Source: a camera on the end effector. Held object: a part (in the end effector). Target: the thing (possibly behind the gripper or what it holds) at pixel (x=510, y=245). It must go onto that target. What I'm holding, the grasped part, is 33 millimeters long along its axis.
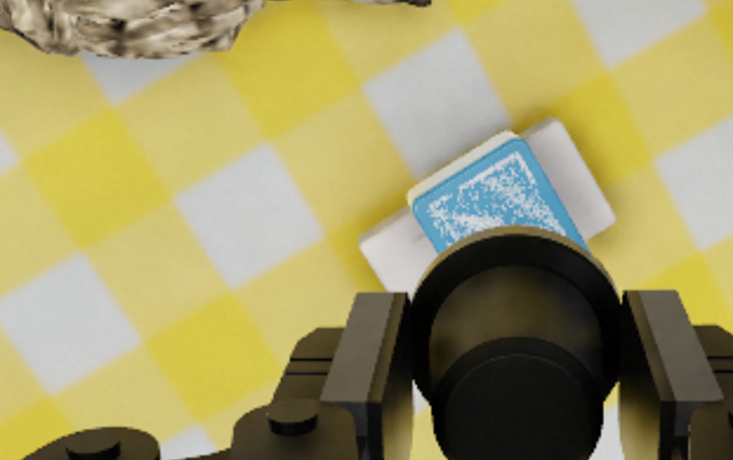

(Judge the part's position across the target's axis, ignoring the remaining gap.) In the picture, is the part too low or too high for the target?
It's too high in the picture.
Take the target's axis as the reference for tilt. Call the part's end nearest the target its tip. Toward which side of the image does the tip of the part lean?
Right
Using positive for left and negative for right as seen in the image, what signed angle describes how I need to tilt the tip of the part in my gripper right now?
9°
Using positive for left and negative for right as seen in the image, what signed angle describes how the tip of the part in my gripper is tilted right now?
-9°
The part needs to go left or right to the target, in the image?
Right
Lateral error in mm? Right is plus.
-17.2 mm
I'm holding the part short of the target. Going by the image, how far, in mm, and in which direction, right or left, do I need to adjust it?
17.2 mm, right
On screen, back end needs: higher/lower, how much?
Higher, 4°
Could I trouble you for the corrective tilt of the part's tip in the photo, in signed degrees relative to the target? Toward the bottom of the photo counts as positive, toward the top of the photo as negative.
+4°
